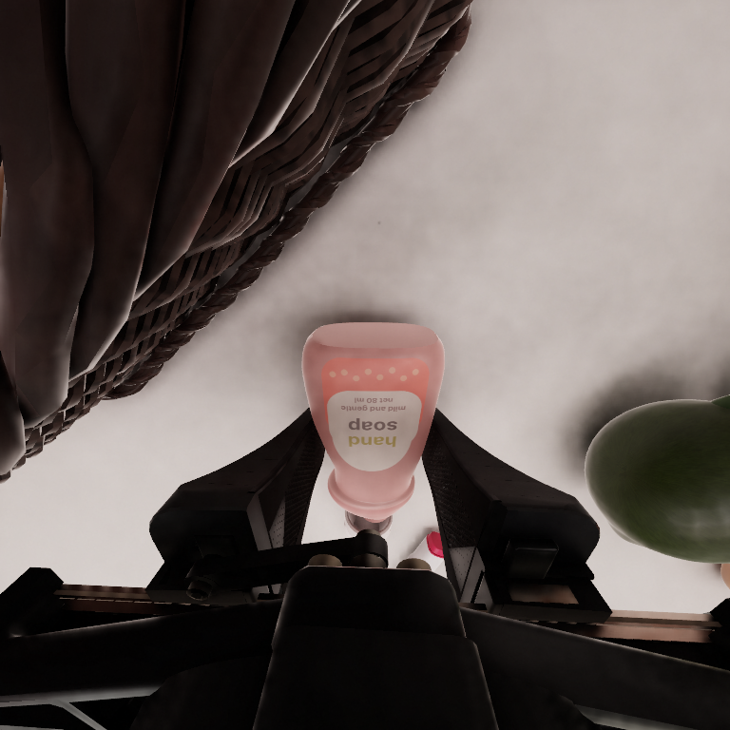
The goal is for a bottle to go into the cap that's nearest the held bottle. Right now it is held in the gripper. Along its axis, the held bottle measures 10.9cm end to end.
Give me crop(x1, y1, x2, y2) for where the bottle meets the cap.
crop(300, 390, 470, 560)
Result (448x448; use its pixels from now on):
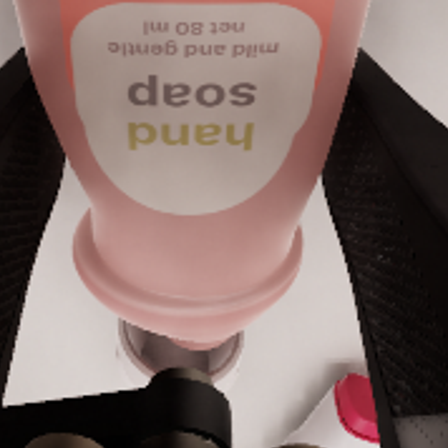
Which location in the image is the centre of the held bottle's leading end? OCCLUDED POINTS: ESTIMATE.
[197, 306]
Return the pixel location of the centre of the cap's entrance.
[181, 322]
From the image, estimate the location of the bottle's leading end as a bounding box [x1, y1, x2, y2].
[155, 266, 239, 350]
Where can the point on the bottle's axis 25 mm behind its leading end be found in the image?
[200, 234]
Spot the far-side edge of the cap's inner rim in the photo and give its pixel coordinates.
[189, 277]
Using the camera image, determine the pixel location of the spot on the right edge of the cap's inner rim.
[235, 335]
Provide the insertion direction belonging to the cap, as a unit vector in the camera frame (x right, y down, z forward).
[-0.11, 0.93, 0.34]
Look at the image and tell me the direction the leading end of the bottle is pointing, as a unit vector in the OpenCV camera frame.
[-0.01, 0.87, 0.48]
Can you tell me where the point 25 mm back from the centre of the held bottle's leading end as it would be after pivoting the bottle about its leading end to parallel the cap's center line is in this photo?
[212, 220]
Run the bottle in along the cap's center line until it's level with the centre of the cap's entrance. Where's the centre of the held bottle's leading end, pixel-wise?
[195, 316]
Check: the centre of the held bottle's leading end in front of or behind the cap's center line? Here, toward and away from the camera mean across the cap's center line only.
behind
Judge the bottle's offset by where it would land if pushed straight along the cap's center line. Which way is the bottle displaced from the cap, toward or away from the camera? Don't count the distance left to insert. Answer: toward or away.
away
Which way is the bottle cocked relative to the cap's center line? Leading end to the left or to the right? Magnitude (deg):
right, 4 deg
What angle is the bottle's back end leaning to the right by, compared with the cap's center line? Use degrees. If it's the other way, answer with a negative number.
-4
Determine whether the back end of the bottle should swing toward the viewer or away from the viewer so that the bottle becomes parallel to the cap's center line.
away
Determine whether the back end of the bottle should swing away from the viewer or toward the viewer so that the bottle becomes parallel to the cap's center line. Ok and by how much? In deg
away, 10 deg
